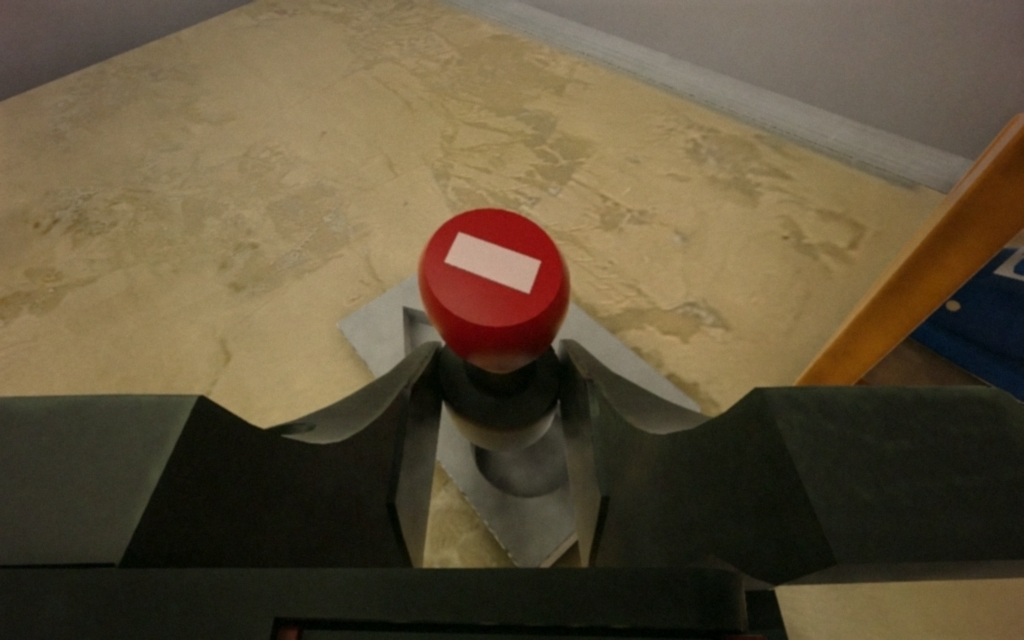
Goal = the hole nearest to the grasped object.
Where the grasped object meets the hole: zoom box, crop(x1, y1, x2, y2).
crop(340, 160, 750, 570)
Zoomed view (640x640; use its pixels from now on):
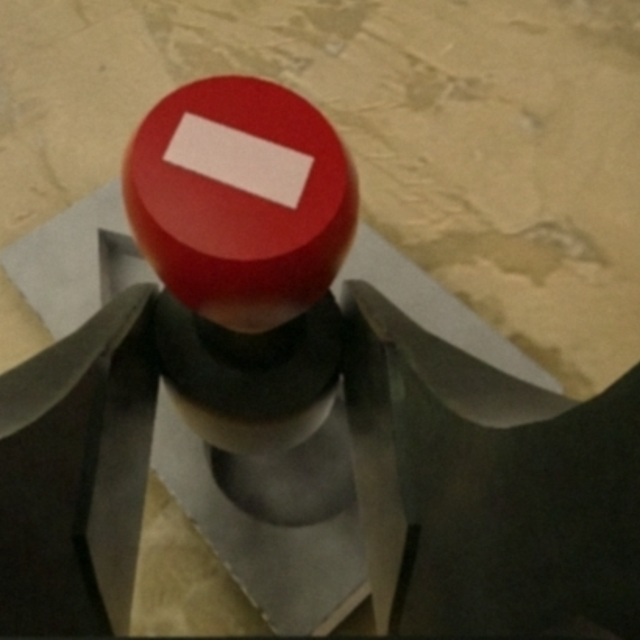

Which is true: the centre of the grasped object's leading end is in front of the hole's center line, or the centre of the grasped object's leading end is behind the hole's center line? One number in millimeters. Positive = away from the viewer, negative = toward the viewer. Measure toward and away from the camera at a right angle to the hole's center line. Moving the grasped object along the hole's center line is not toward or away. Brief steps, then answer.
Leading end at (249, 367), hole at (286, 437)
Gap along the axis ≈ 19.4 mm
Pushed straight in, it lands at (258, 403)
Its miss has a component of 39.4 px away from the viewer
Scale that way ≈ 4.06 px/mm
Offset = 39.4 / 4.06 = 9.7 mm
Final answer: 9.7

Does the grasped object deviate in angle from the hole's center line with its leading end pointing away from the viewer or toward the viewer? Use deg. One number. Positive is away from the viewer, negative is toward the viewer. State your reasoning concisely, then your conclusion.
If it were straight, the grasped object would be seen about 27° from end-on
It's seen about 22° from end-on
Its rear end leans 27 - 22 = 5° toward the viewer, so its leading end points away from the viewer
Final answer: 5

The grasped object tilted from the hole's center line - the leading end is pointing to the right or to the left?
left

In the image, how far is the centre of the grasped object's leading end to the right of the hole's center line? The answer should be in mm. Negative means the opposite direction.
-4.6

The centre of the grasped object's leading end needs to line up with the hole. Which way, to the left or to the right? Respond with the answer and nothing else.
right

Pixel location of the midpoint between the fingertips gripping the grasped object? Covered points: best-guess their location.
(248, 272)

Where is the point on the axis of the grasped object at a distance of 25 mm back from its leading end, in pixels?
(243, 317)

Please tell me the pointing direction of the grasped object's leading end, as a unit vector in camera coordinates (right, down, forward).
[0.02, 0.51, 0.86]

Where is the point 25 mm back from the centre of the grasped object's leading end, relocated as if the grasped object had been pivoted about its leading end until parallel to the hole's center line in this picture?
(234, 308)

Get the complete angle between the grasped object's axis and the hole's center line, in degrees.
6

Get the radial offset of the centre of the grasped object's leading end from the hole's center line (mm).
10.7
